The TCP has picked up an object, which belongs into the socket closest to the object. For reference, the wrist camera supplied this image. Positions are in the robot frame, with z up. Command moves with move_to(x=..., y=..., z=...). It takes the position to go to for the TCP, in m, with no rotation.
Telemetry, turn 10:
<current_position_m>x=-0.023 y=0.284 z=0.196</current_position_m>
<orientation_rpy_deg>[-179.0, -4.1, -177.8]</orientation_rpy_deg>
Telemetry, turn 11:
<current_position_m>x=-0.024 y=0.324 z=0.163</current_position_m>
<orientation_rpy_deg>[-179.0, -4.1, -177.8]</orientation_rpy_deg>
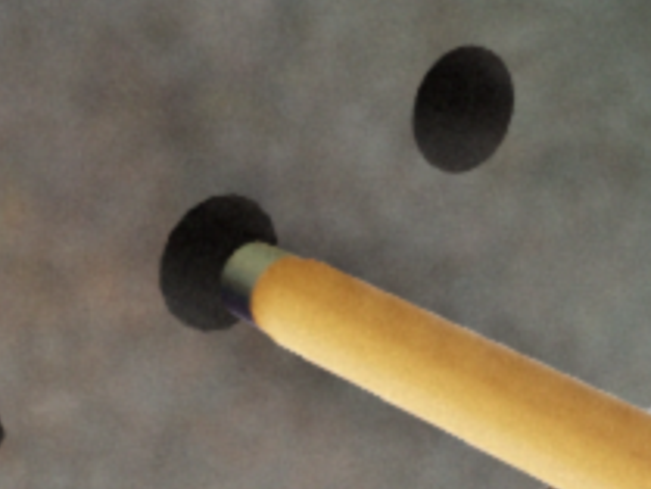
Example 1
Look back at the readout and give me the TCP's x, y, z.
x=-0.024 y=0.324 z=0.163

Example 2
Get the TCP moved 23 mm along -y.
move_to(x=-0.024, y=0.301, z=0.163)
